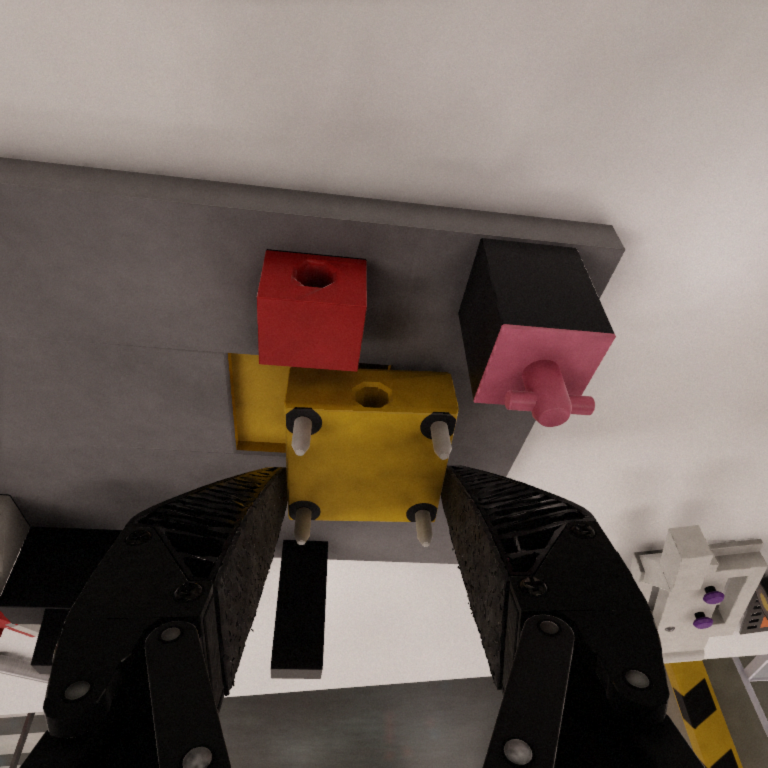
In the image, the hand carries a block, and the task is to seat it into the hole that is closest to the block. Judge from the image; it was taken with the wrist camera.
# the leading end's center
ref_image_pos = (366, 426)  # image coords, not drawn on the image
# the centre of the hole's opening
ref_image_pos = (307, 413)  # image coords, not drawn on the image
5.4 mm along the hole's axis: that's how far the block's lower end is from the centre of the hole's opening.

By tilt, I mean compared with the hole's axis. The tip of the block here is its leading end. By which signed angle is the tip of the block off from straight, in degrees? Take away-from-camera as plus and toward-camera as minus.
+9°

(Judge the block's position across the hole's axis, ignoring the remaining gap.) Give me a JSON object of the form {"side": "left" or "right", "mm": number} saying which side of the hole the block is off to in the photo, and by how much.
{"side": "right", "mm": 18.5}

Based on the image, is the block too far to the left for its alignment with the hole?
No

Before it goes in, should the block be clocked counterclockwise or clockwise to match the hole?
clockwise

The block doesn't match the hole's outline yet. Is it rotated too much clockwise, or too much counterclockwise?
It's rotated too much counterclockwise.

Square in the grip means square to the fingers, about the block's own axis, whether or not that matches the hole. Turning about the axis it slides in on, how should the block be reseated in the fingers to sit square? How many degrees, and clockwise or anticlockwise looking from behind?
4 degrees anticlockwise

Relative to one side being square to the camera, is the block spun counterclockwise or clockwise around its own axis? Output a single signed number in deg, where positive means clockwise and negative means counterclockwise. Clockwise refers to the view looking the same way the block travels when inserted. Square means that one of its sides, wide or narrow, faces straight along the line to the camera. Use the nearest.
5

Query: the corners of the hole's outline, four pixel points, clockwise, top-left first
(224, 353), (393, 366), (373, 461), (234, 453)

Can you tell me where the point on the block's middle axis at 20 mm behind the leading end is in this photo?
(367, 474)

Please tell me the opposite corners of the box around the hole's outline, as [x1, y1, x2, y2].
[224, 353, 393, 461]

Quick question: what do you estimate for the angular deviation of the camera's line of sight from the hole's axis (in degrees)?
51

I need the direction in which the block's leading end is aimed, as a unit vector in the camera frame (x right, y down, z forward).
[-0.04, -0.62, 0.79]

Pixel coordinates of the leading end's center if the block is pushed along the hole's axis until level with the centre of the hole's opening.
(366, 412)

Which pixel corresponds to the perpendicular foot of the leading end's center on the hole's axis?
(306, 426)

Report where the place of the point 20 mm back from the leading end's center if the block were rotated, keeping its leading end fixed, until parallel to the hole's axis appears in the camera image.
(366, 481)
